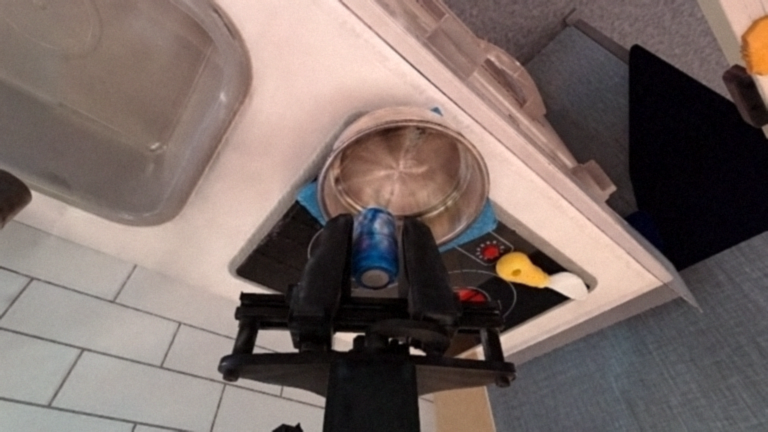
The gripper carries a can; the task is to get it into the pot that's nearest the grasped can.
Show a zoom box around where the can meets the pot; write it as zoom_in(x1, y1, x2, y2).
zoom_in(150, 20, 560, 430)
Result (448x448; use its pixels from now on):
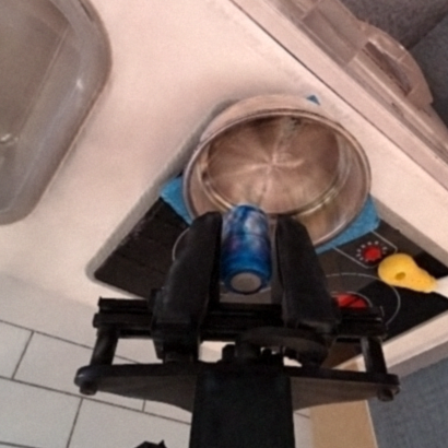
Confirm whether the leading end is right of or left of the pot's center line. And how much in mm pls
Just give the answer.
Left, 15.3 mm
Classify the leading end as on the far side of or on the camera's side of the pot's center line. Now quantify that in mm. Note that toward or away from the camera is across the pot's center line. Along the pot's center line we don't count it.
Camera's side, 7.3 mm
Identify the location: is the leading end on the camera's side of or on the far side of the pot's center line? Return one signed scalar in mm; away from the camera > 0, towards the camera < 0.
-7.3
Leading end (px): (246,221)
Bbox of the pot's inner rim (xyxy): [188, 116, 364, 252]
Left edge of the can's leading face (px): (222,222)
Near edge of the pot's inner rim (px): (275,116)
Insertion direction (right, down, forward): [-0.02, -0.68, 0.73]
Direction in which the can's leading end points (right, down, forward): [-0.01, -0.69, 0.72]
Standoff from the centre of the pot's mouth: 26.2 mm
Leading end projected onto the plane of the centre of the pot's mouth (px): (246,185)
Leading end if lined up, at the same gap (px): (279,230)
